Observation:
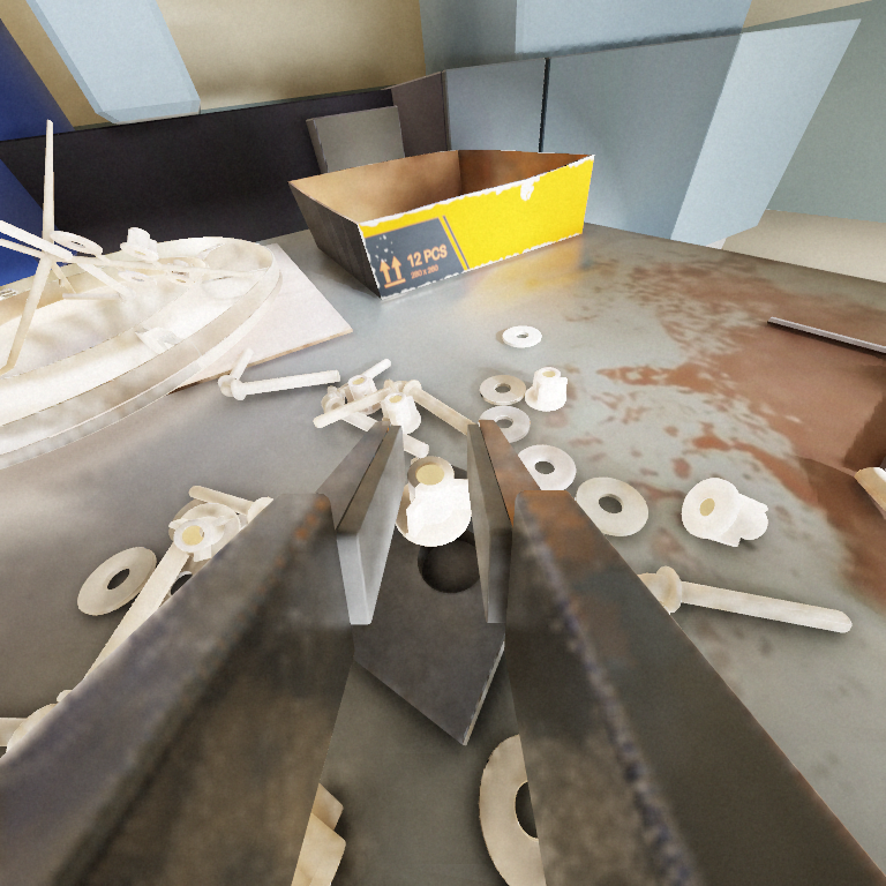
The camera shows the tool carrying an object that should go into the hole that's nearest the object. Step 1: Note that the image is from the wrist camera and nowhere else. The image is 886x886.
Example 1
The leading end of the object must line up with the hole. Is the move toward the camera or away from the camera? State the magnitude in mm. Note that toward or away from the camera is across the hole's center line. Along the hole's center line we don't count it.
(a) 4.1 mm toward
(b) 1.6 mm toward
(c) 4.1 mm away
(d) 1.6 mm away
a
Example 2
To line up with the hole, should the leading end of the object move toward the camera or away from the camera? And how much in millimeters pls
toward, 4.1 mm
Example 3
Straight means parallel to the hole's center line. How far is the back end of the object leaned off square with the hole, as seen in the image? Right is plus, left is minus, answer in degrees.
5.7°
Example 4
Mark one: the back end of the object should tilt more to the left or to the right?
left
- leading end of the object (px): (432,510)
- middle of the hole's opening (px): (451,557)
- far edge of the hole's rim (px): (444,527)
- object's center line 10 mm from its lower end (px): (431,491)
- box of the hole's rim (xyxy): [417, 526, 485, 593]
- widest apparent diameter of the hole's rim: 69 px
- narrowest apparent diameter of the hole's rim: 66 px
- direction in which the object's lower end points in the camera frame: [0.01, 0.69, 0.72]
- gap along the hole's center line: 26.4 mm
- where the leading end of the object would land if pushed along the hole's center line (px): (441,548)
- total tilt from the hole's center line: 5.8 deg
